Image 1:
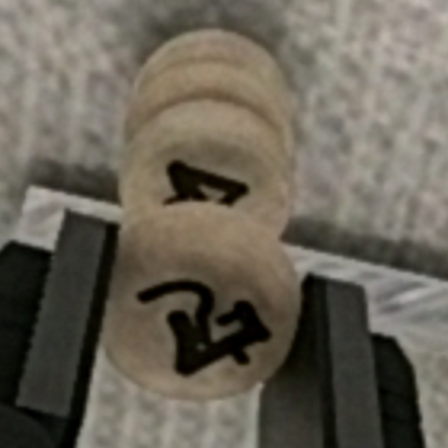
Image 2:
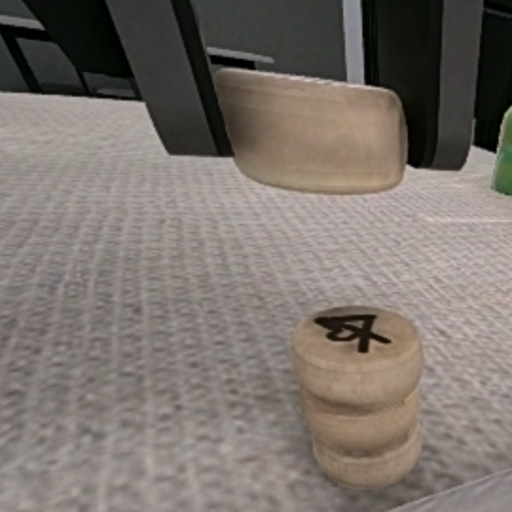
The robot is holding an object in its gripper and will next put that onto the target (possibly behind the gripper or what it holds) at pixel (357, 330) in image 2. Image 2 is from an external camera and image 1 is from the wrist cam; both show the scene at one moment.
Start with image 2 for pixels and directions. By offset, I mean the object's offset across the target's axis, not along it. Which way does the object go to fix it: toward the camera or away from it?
Toward the camera, 5.2 mm.

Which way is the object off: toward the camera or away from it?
Away from the camera, 5.2 mm.

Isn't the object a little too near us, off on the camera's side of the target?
No

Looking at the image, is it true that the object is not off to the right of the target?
Yes

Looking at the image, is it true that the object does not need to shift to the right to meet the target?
No
